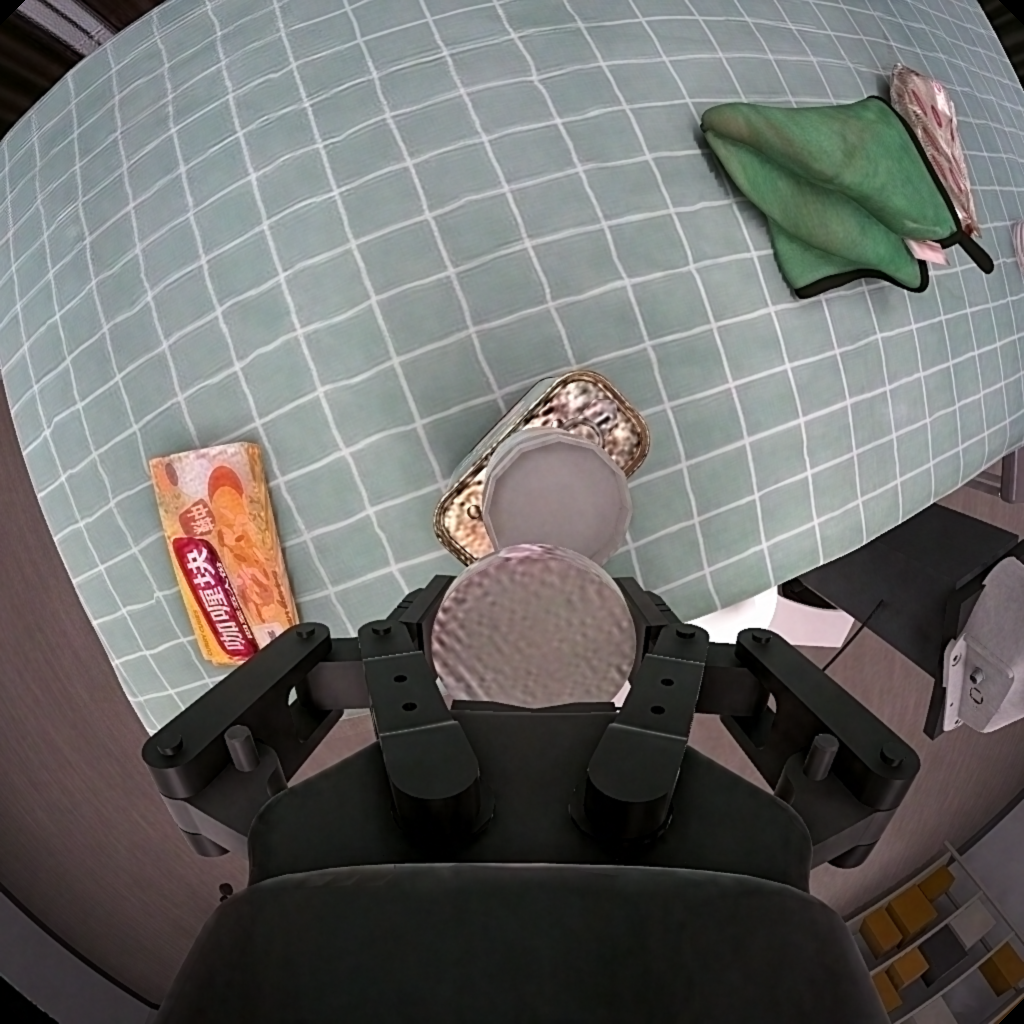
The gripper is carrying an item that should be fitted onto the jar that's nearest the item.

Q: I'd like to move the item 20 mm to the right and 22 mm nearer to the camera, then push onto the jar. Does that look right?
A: Not yet. Tilt the item's tail end 6° to the right and 3° further from the camera, pivoting on its leading end. Then make that move, and slide it straight on.
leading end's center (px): (533, 635)
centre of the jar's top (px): (559, 513)
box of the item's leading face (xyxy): [438, 543, 629, 710]
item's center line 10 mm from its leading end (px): (533, 653)
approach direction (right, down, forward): [-0.06, -0.26, 0.96]
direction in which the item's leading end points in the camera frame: [0.04, -0.25, 0.97]
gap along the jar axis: 29 mm
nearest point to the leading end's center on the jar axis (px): (577, 541)
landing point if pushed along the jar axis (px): (524, 592)
